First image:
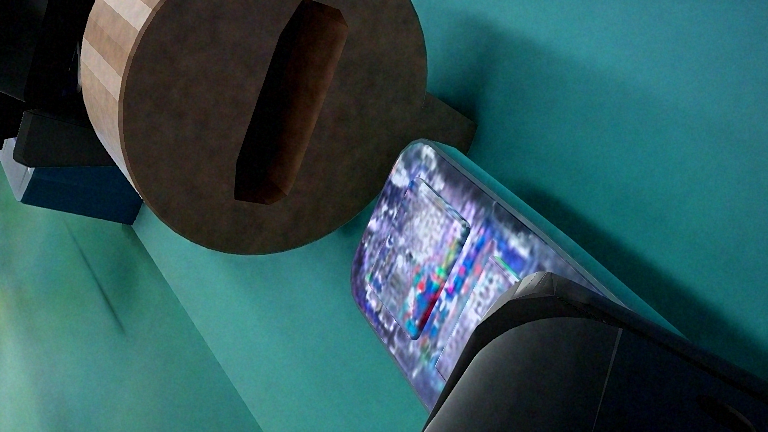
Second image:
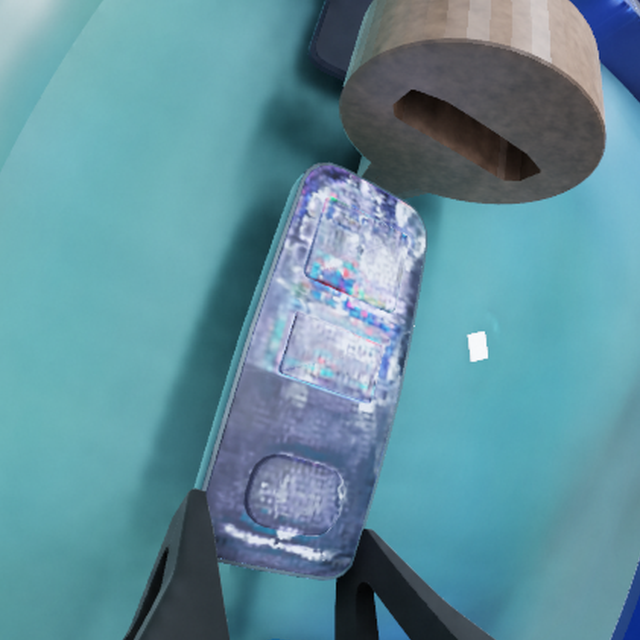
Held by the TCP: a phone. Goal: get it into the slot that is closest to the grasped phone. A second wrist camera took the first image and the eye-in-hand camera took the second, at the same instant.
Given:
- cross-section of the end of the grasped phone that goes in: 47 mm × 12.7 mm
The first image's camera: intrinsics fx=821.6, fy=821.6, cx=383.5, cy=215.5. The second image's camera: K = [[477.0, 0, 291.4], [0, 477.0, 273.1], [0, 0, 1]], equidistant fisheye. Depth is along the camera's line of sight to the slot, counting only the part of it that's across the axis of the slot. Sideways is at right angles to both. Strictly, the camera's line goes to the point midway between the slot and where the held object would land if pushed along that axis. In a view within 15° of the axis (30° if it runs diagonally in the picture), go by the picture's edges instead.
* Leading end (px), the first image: [387, 209]
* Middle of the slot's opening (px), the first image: [289, 107]
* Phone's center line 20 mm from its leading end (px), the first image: [422, 247]
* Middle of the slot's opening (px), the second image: [470, 139]
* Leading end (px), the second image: [368, 188]
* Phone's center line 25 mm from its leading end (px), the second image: [351, 256]
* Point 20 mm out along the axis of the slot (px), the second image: [462, 197]
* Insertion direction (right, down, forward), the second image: [0.27, -0.93, 0.25]
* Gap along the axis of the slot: 15.3 mm
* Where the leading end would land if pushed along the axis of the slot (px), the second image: [378, 149]
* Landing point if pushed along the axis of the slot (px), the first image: [358, 185]
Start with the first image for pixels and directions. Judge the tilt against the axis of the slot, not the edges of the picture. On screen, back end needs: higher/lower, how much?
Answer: Higher, 5°
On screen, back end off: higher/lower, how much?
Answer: Lower, 5°
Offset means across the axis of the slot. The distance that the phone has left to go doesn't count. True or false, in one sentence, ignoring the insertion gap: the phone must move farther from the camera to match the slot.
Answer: False, it must not move farther from the camera.
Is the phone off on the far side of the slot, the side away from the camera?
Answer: Yes
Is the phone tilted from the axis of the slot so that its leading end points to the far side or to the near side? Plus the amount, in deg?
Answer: 5° to the far side
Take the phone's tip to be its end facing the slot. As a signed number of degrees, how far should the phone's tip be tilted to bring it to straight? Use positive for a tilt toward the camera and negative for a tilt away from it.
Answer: +5°
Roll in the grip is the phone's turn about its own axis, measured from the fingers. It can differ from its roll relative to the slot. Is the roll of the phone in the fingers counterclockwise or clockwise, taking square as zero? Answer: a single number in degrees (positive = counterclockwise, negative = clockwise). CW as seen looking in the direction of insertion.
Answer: 0
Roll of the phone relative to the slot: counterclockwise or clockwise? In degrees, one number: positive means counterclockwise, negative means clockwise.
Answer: 0
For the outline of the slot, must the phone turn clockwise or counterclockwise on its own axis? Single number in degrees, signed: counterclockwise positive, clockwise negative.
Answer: 0
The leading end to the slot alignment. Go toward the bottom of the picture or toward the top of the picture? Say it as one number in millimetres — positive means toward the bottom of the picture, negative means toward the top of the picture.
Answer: -4.8
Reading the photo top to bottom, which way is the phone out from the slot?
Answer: Toward the bottom
